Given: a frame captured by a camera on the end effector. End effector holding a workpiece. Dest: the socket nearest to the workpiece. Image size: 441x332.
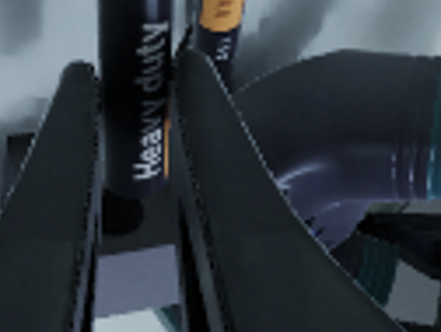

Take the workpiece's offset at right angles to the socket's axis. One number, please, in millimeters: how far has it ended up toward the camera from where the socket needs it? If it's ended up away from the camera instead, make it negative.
+5 mm
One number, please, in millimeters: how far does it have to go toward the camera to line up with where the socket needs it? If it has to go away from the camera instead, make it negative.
-5 mm
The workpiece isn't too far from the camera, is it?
No, it isn't.
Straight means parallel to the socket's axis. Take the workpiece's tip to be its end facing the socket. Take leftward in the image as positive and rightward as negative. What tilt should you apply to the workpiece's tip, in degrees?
11°
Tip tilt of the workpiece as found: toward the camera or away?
As found, the tip is tilted 4° toward the camera.
